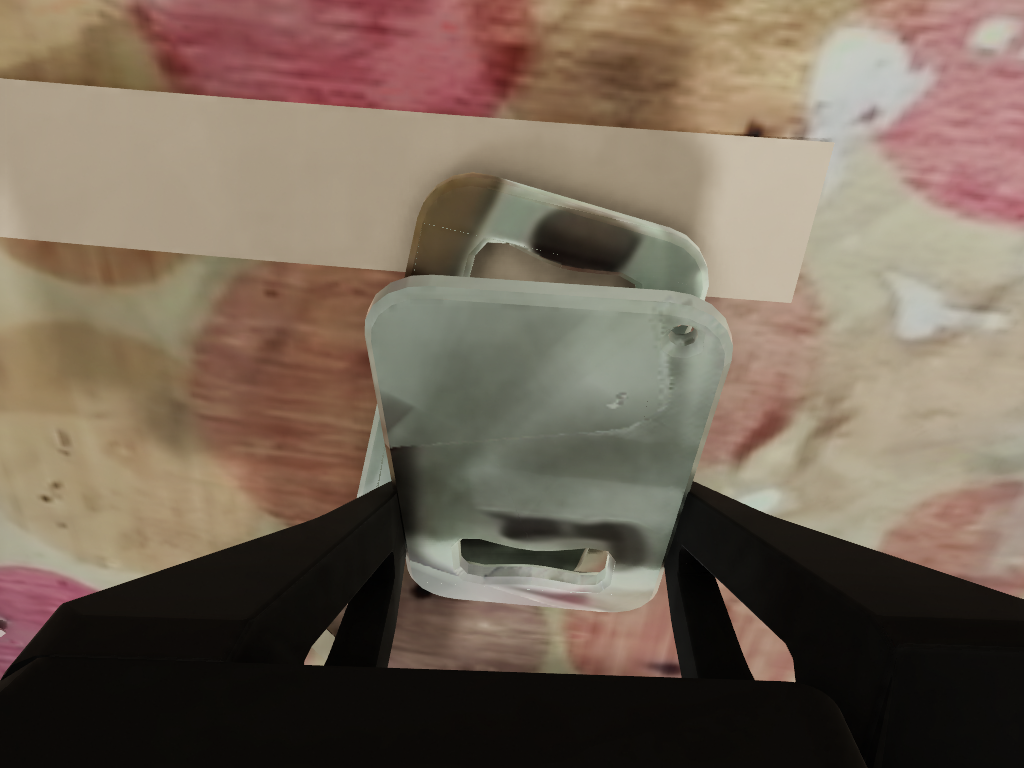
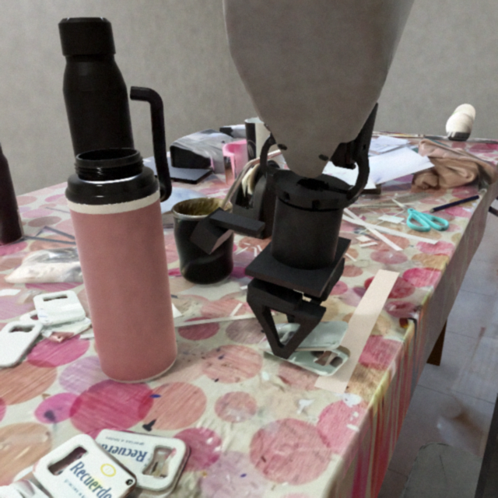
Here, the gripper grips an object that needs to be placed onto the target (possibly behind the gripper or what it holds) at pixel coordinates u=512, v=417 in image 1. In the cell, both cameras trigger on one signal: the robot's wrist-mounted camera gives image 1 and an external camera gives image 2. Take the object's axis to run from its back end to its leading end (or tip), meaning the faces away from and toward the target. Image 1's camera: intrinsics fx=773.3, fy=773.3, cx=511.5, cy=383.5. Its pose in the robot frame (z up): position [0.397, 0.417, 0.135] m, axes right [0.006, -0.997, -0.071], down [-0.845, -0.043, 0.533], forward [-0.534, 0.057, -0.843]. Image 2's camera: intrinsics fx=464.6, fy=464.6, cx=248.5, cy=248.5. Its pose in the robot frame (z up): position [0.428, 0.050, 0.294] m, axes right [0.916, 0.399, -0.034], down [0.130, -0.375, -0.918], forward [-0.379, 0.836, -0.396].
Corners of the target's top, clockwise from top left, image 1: (426, 161), (731, 248), (572, 598), (347, 543)
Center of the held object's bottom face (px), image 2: (303, 337)
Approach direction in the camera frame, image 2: [0.03, 0.92, 0.40]
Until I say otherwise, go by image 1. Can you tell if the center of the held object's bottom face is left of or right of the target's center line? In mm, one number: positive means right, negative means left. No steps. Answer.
+5.5
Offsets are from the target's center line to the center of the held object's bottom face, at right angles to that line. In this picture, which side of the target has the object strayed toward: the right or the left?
It has strayed toward the right.
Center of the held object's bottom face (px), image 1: (538, 470)
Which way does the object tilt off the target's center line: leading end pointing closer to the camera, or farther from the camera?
Closer
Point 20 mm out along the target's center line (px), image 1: (503, 487)
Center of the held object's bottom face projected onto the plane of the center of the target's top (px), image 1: (542, 419)
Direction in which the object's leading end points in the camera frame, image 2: [0.27, 0.93, 0.26]
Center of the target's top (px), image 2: (304, 347)
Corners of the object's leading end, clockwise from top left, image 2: (274, 326), (351, 324), (337, 351), (255, 351)
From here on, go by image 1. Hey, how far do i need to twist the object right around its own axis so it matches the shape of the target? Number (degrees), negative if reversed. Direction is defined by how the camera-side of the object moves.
+13
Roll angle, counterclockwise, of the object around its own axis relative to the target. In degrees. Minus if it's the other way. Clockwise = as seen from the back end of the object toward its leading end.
+13
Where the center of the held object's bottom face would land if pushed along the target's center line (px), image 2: (303, 350)
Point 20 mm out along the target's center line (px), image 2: (305, 330)
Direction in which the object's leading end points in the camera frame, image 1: [0.09, -0.74, 0.67]
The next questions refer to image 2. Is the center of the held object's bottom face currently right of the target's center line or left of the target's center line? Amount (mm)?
1.7 mm left
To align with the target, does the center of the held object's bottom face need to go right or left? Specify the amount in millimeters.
1.7 mm right
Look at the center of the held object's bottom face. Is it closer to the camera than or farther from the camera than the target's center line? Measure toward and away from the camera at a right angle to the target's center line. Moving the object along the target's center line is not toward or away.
Closer
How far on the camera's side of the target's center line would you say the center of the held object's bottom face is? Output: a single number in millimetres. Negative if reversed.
+5.3
